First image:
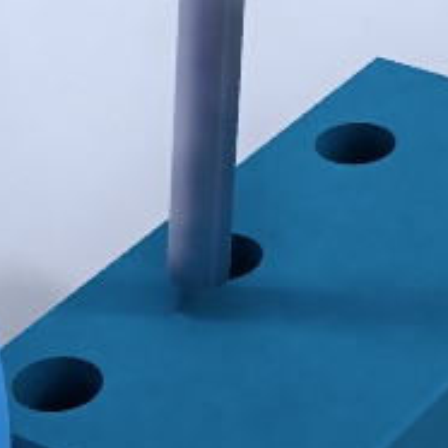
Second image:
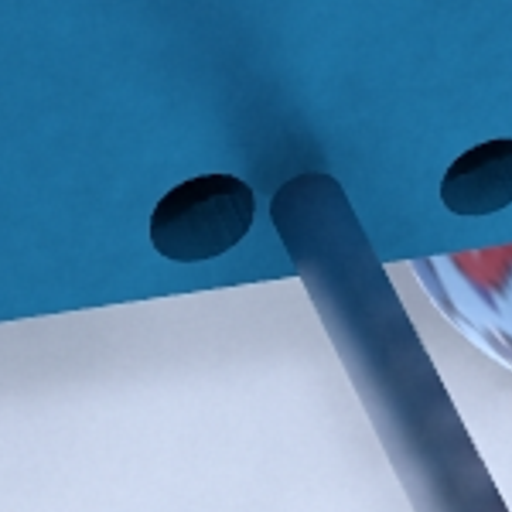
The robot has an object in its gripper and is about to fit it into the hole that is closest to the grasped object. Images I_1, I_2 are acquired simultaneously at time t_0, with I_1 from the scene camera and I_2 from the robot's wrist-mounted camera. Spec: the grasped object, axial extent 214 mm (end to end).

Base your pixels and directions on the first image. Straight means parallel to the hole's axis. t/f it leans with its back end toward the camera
true
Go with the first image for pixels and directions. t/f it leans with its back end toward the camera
true
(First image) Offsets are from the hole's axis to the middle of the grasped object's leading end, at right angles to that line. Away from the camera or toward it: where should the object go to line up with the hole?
Away from it
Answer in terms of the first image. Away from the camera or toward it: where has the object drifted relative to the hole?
Toward it
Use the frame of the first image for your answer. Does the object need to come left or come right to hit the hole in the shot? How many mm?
Right, 1.9 mm
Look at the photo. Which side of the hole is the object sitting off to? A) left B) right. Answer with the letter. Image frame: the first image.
A
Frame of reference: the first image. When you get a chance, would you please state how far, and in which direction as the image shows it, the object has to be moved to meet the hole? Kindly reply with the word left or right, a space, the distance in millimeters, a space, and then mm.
right 1.9 mm
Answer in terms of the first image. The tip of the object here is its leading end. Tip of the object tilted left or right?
Left
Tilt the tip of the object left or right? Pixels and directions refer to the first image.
Right
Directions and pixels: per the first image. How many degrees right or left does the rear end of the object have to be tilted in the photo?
8.6° left.
